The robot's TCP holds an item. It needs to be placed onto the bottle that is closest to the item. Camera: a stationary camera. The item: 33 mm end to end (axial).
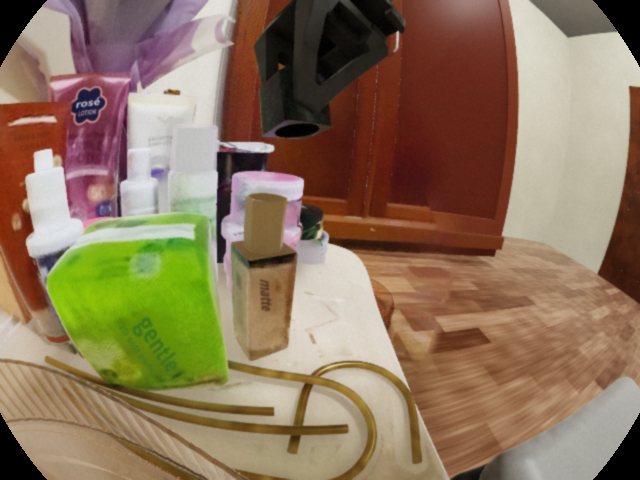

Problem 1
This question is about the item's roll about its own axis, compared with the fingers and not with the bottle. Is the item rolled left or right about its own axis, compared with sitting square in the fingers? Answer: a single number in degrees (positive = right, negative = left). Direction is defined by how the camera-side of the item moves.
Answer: -1
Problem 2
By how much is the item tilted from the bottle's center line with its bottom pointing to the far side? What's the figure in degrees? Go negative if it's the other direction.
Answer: -15
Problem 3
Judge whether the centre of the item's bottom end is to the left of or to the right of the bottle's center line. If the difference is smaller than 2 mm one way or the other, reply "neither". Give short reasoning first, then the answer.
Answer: Bottom at [297, 131], bottle at [266, 197]
Gap along the axis ≈ 38.3 mm
Pushed straight on, it lands at [289, 196]
Its miss has a component of 22.4 px right
Scale that way ≈ 1.75 px/mm
Offset = 22.4 / 1.75 = 12.8 mm
Answer: right
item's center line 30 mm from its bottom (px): [292, 85]
